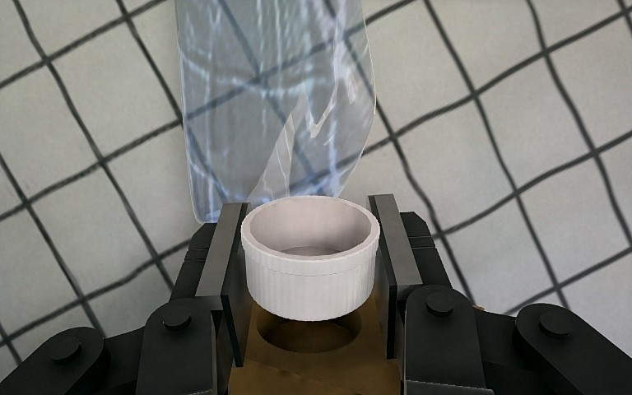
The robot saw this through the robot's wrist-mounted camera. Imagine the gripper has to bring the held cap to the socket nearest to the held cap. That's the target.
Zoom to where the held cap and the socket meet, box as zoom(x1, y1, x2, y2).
zoom(170, 135, 430, 395)
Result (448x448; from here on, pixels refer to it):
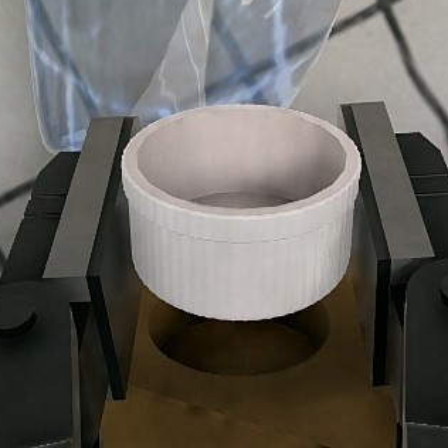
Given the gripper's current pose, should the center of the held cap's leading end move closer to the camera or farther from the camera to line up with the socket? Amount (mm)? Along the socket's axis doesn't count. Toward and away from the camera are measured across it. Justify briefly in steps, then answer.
Leading end at (241,254), socket at (239,319)
Gap along the axis ≈ 23.0 mm
Pushed straight in, it lands at (240,389)
Its miss has a component of 69.8 px closer to the camera
Scale that way ≈ 3.63 px/mm
Offset = 69.8 / 3.63 = 19.2 mm
=> 19.2 mm farther
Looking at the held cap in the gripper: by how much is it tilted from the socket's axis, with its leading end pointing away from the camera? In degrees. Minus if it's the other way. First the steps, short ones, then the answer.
Leading end at (241,254)
10 mm back along its center line: (241,194)
If it were straight, that would be at (241,189)
The difference has a component of 3.7 px closer to the camera
At about 2.91 px/mm, that's 3.7 / 2.91 = 1.3 mm
Its back end leans asin(1.3 / 10) = 7° that way, so its leading end points farther from the camera
=> 7
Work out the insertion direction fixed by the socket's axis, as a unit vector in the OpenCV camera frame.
[-0.01, 0.95, 0.30]
